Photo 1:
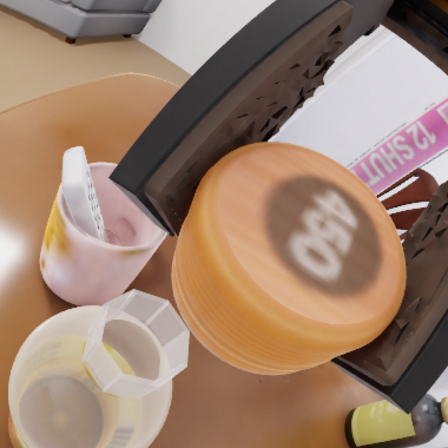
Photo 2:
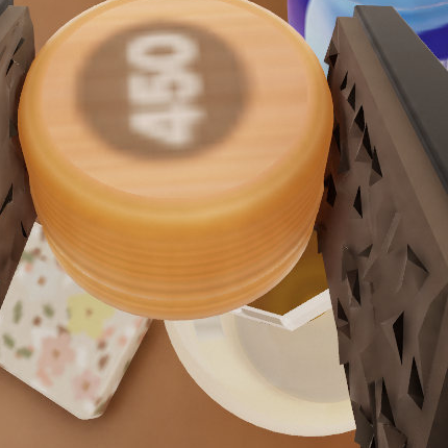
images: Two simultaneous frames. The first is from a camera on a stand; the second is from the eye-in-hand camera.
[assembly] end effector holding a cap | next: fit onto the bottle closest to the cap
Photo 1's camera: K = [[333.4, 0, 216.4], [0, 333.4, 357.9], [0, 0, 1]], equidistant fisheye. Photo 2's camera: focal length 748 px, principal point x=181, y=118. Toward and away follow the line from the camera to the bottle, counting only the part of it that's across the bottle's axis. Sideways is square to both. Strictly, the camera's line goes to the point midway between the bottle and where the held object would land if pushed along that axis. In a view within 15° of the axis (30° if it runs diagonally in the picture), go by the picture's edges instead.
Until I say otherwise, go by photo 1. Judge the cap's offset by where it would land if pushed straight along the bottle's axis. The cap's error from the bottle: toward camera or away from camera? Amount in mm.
Away from camera, 2 mm.
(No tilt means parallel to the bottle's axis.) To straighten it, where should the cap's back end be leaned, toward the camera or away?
It should be leaned away from the camera.
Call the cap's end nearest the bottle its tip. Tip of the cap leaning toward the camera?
No
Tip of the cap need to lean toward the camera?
Yes
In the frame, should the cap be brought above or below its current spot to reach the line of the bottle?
Above
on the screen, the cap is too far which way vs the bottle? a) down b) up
a
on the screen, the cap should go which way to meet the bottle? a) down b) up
b
